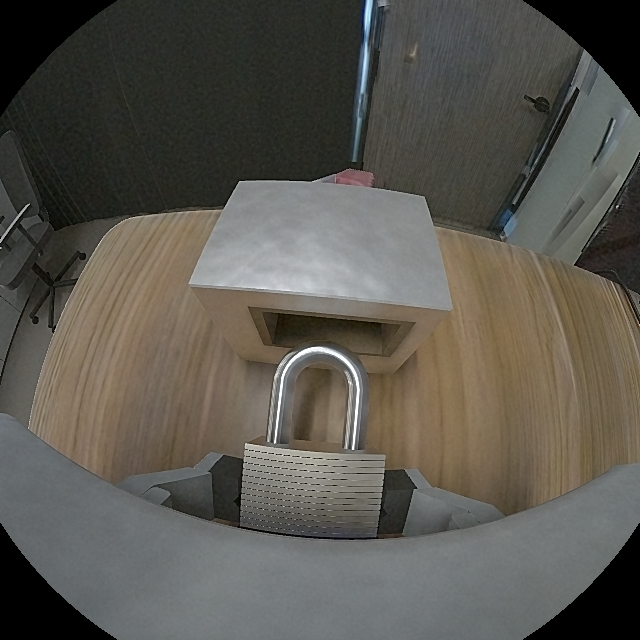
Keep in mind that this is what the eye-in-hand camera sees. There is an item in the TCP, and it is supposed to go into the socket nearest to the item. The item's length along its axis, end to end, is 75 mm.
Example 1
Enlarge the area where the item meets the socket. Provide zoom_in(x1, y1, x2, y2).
zoom_in(120, 230, 500, 610)
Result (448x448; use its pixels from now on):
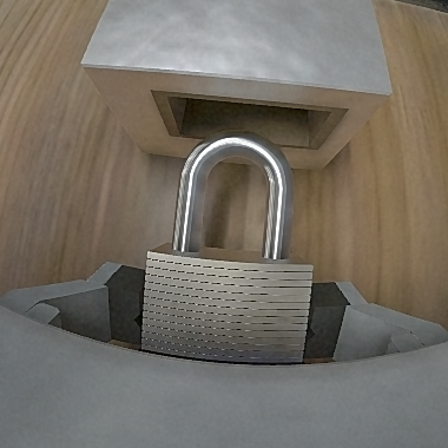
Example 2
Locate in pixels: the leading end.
(240, 130)
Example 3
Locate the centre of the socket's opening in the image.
(246, 124)
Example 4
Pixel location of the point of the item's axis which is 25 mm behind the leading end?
(233, 215)
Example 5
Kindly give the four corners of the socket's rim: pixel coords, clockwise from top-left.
(166, 95), (331, 111), (308, 146), (180, 134)
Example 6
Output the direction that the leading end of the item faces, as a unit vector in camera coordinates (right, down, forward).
[0.08, -0.94, 0.33]
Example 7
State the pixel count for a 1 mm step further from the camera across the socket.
1.4
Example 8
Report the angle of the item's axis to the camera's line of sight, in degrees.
75 degrees
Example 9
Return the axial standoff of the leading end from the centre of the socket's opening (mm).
1.8 mm
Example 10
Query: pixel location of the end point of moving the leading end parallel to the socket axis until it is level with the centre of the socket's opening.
(241, 124)
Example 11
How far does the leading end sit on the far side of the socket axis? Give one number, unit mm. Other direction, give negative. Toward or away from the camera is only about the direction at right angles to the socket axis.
0.3
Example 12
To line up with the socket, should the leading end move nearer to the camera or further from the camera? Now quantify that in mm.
nearer, 0.3 mm
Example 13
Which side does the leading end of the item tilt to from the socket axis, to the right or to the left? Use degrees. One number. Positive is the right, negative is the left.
-1
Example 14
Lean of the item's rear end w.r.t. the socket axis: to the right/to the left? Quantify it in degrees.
right, 1 degree
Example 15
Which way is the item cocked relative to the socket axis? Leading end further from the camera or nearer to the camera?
nearer
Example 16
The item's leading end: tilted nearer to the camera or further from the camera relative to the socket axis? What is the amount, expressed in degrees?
nearer, 9 degrees
